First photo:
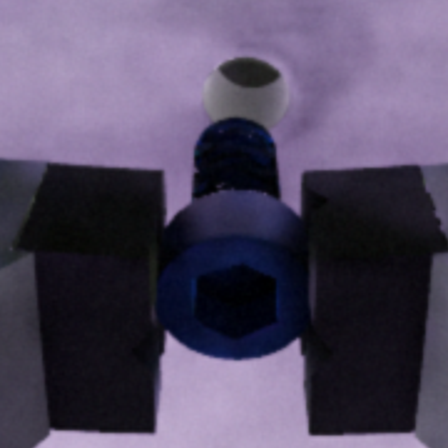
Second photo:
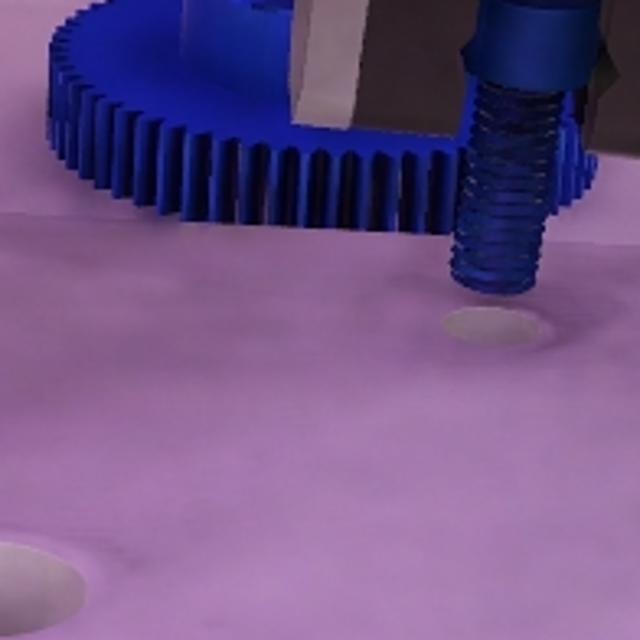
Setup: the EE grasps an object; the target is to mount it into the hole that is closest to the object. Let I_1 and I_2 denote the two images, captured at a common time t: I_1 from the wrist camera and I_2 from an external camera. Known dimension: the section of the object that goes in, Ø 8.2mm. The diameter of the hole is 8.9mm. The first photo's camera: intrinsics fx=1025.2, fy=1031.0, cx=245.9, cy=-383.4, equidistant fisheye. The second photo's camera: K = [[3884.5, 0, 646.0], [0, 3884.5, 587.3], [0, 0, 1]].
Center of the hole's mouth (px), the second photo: (491, 325)
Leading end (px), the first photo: (235, 150)
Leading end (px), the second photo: (491, 277)
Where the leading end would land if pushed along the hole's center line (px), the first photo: (238, 126)
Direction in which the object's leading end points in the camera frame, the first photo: [0.00, 0.05, 1.00]
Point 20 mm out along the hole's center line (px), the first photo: (234, 182)
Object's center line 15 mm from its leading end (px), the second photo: (514, 124)
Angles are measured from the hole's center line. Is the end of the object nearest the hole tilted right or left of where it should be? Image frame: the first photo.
left
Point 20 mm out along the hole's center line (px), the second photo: (509, 121)
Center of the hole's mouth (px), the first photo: (246, 97)
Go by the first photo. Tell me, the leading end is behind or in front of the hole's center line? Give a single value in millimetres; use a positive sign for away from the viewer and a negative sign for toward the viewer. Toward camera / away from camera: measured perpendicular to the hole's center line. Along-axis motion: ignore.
4
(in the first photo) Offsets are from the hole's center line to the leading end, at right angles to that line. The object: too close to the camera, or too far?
Too far
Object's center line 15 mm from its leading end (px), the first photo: (234, 224)
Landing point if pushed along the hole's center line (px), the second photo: (486, 339)
